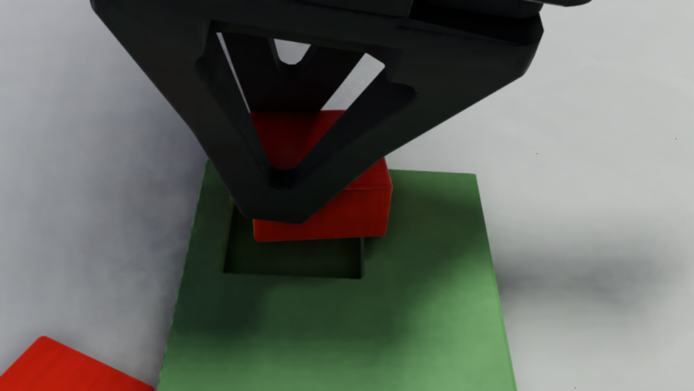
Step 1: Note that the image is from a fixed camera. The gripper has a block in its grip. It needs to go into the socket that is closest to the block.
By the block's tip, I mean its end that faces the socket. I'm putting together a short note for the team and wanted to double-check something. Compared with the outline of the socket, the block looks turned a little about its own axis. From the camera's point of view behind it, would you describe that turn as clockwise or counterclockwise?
Counterclockwise

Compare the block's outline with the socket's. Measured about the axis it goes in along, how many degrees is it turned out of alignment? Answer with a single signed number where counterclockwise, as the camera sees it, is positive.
+8 degrees

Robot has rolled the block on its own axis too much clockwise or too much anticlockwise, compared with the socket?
anticlockwise

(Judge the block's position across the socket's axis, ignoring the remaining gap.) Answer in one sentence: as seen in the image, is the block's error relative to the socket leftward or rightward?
Its error is rightward.

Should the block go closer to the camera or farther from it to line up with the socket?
Closer

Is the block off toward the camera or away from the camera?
away from the camera

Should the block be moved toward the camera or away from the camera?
toward the camera
